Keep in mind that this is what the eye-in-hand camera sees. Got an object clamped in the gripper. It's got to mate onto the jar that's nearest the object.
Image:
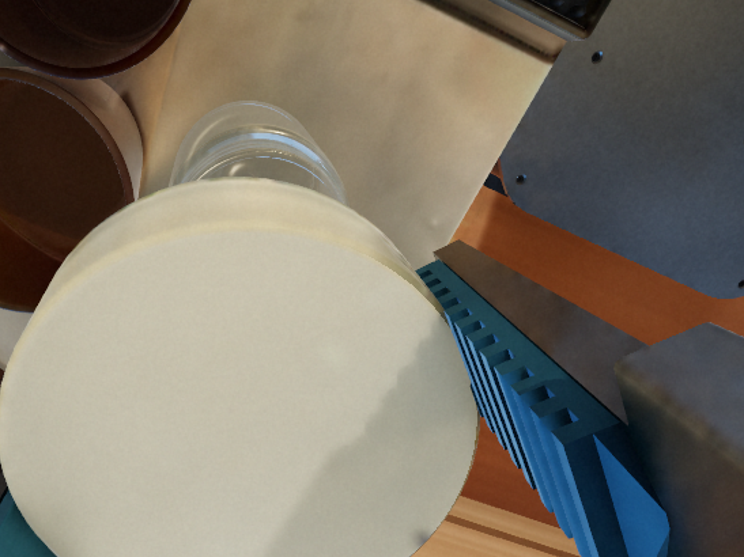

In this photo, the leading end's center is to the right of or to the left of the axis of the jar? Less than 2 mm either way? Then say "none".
left
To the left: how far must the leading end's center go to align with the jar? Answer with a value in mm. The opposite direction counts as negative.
-8.9
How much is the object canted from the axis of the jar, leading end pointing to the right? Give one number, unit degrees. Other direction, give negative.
0
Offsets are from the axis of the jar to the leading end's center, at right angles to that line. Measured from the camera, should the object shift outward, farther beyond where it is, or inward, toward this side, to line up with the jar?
Outward
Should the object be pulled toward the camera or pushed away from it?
pushed
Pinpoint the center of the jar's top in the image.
[259, 248]
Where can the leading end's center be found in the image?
[234, 385]
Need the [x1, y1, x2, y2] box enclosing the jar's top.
[168, 149, 351, 333]
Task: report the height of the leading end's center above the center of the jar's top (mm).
106.8 mm
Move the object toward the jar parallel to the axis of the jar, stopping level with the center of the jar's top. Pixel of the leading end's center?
[224, 208]
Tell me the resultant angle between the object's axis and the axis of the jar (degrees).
1 degree
